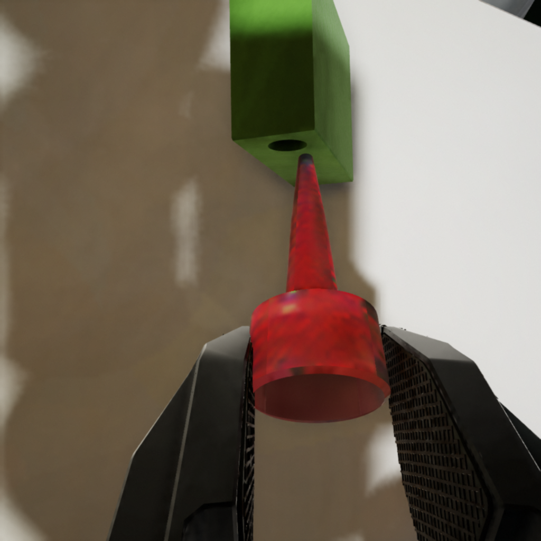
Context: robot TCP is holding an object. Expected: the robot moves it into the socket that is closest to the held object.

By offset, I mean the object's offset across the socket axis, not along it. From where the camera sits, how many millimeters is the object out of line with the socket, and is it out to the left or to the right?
4.3 mm, to the right

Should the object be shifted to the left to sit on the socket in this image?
Yes

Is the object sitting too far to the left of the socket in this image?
No

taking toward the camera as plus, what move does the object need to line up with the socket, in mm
+1.8 mm

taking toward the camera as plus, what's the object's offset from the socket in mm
-1.8 mm

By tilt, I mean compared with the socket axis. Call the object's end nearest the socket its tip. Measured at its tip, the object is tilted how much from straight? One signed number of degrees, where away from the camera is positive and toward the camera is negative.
+30°
